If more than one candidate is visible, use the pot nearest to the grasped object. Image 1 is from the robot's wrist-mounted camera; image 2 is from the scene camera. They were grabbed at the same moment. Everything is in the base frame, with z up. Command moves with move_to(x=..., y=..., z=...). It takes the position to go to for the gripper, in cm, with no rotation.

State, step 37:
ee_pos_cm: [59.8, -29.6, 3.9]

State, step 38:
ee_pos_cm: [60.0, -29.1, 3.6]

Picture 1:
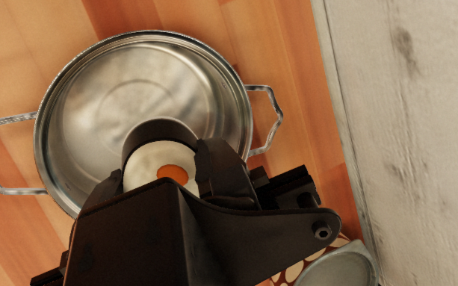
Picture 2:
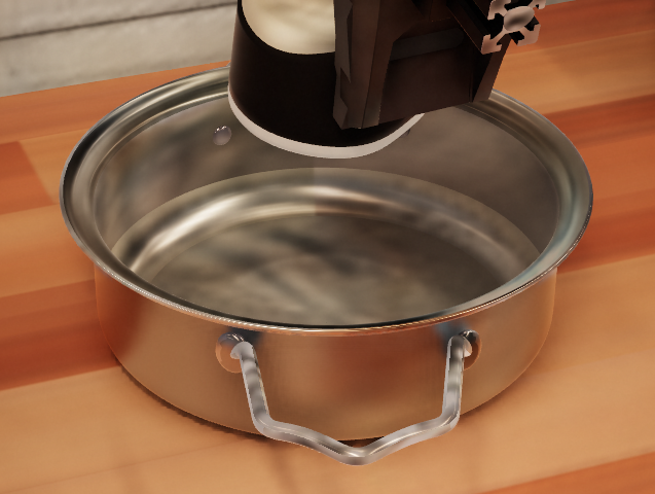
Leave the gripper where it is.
move_to(x=60.0, y=-29.1, z=3.6)
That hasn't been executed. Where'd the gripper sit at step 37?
[59.8, -29.6, 3.9]
